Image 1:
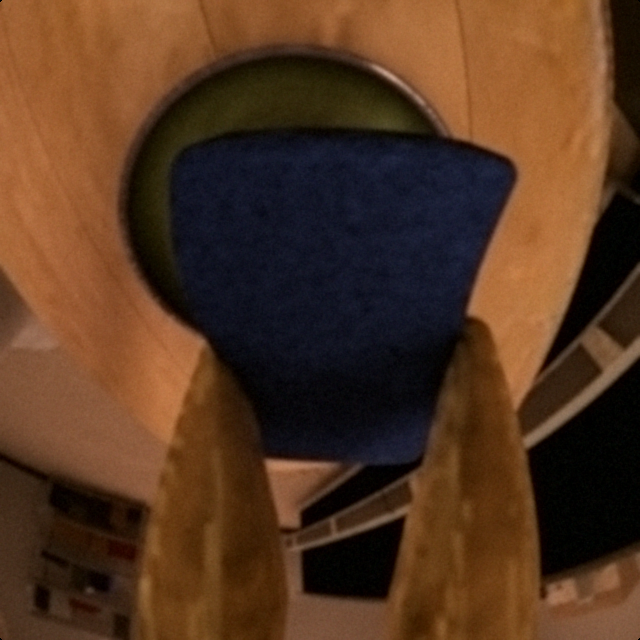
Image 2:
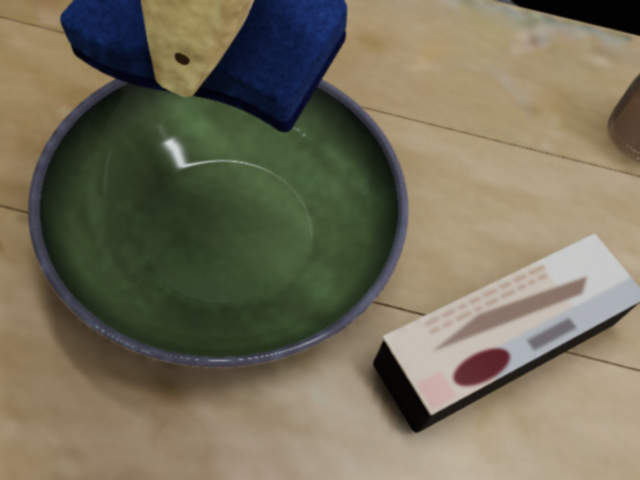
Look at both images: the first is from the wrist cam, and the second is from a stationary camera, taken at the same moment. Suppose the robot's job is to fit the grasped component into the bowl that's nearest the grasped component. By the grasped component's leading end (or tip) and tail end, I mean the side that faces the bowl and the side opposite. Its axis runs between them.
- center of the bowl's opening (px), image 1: [291, 241]
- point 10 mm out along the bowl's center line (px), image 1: [290, 250]
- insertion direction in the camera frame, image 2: [-0.10, 0.51, 0.85]
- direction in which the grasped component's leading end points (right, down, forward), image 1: [0.04, -0.63, 0.77]
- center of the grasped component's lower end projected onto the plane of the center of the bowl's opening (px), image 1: [324, 213]
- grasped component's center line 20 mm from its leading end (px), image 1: [341, 369]
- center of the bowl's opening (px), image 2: [224, 187]
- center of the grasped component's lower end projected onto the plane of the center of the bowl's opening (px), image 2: [215, 152]
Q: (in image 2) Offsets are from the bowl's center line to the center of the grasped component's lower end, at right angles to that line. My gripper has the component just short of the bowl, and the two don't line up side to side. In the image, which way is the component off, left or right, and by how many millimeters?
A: Left, 4.6 mm
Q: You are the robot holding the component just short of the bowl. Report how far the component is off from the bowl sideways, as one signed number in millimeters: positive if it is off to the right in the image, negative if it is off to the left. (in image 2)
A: -4.6 mm
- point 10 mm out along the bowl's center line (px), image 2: [224, 176]
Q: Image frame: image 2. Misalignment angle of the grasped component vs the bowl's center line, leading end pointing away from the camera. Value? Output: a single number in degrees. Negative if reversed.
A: 2.7
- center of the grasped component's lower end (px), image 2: [210, 44]
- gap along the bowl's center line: 82.5 mm
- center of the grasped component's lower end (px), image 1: [341, 321]
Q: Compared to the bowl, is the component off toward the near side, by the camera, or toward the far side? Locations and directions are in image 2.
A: Toward the far side, 24.4 mm.
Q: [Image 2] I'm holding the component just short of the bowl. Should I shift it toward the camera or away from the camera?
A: I should shift it toward the camera.
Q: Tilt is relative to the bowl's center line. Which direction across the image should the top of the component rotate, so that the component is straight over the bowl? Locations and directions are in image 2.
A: Right
